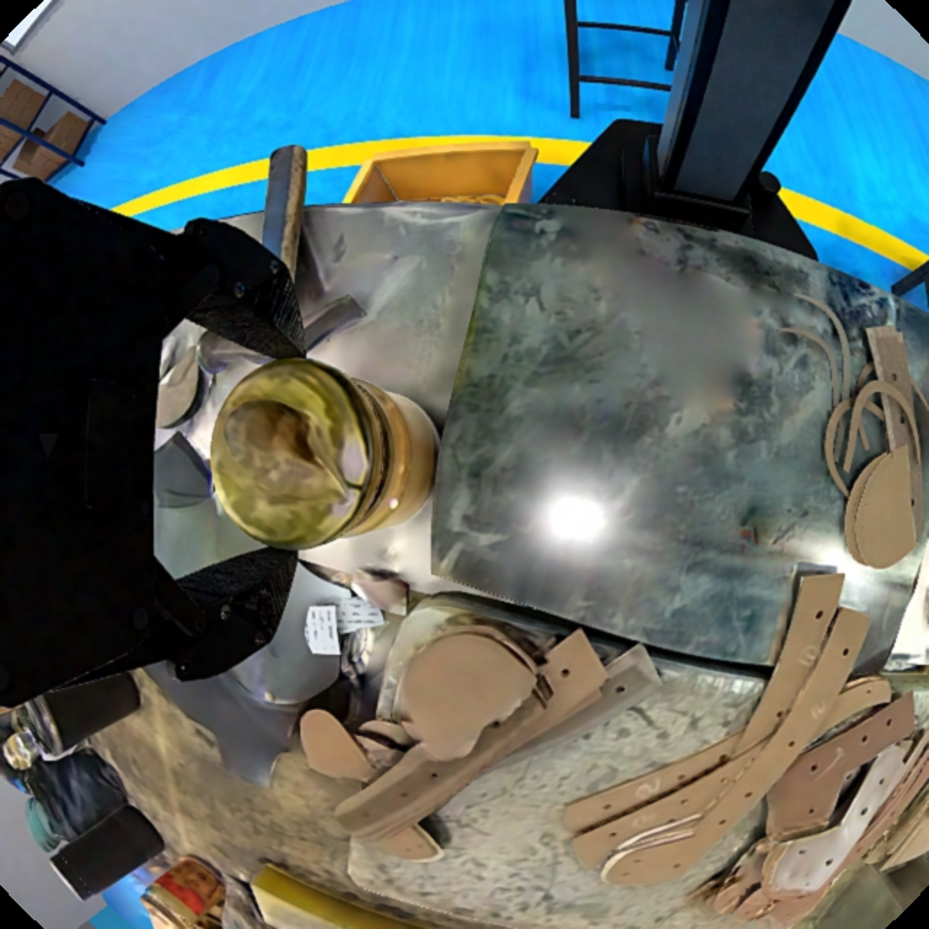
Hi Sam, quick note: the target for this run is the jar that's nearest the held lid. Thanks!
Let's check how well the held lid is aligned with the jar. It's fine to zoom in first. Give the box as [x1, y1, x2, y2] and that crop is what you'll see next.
[180, 300, 510, 630]
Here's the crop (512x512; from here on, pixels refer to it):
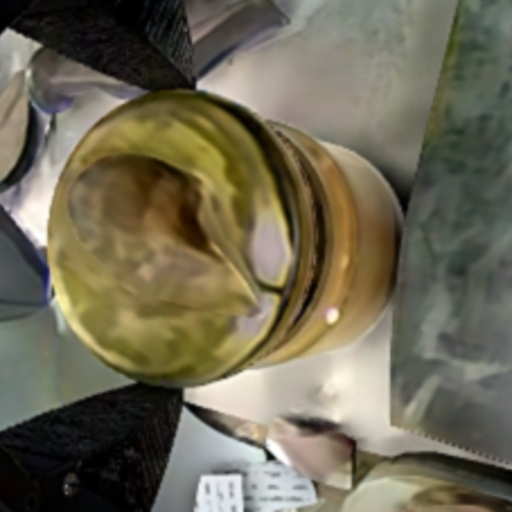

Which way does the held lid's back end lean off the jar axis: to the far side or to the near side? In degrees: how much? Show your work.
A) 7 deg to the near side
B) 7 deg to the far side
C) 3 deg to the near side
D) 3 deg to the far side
If it were straight, the held lid would be seen about 35° from end-on
It's seen about 28° from end-on
Its back end leans 35 - 28 = 7° to the near side, so its leading end points to the far side
So: A

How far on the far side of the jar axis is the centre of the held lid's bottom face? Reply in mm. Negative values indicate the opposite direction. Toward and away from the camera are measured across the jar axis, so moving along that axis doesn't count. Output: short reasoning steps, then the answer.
Leading end at [178, 238], jar at [217, 241]
Gap along the axis ≈ 21.3 mm
Pushed straight on, it lands at [216, 240]
Its miss has a component of 0.8 px to the far side
Scale that way ≈ 2.66 px/mm
Offset = 0.8 / 2.66 = 0.3 mm
So: +0.3
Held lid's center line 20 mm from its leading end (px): [143, 236]
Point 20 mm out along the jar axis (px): [181, 239]
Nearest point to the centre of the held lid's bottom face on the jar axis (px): [179, 238]
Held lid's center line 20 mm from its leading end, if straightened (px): [136, 236]
